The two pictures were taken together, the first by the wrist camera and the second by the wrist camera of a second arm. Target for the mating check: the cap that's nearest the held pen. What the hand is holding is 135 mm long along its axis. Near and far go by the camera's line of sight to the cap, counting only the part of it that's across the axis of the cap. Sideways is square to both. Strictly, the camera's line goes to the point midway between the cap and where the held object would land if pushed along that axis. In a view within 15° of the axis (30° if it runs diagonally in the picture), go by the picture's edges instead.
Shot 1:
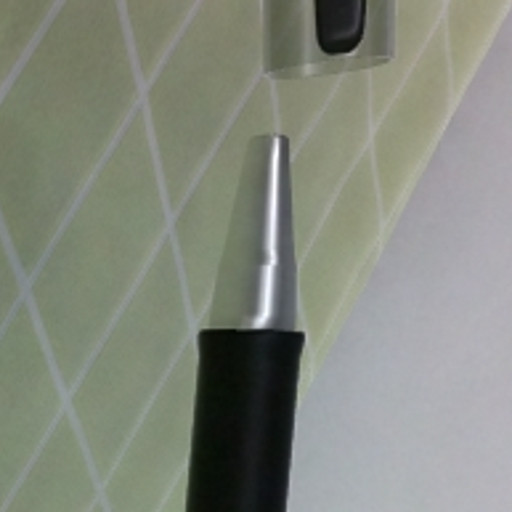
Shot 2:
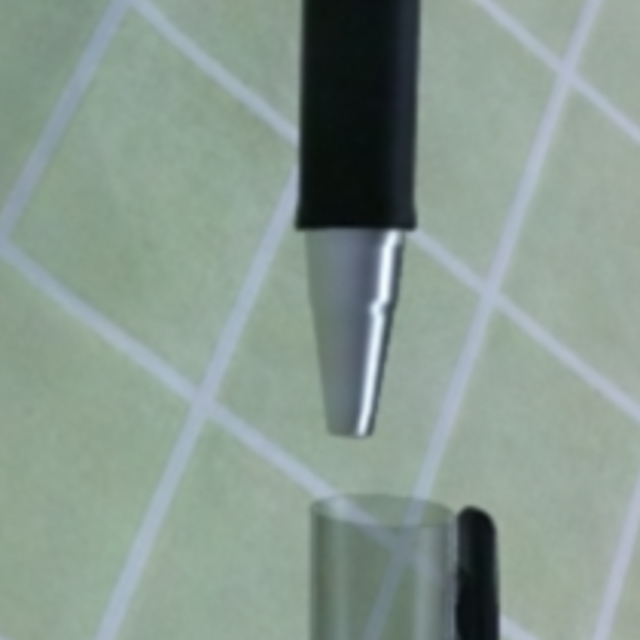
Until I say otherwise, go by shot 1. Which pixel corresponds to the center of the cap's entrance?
(328, 68)

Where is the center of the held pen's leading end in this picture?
(268, 136)

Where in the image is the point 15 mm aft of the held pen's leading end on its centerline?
(251, 325)

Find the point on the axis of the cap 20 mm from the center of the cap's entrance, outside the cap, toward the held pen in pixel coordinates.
(327, 326)

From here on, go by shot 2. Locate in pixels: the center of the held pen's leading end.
(349, 436)

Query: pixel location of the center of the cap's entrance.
(381, 509)

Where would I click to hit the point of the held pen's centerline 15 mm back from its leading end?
(354, 236)

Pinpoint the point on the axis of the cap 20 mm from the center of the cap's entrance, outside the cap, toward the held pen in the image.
(386, 234)

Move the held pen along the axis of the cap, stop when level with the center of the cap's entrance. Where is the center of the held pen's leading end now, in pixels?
(348, 495)

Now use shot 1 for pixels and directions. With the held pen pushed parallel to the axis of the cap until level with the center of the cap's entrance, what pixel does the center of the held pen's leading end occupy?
(268, 76)

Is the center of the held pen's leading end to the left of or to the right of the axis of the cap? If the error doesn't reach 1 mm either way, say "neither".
Left

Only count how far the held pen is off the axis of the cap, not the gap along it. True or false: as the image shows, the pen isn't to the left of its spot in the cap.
False

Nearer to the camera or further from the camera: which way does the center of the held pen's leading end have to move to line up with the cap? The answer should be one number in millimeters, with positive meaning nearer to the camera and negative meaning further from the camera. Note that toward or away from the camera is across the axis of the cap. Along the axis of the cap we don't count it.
0

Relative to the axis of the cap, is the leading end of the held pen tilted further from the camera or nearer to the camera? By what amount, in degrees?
Further, 3°

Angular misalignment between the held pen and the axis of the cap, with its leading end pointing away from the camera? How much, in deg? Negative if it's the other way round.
+3

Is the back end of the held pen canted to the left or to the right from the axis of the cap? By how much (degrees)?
Left, 5°
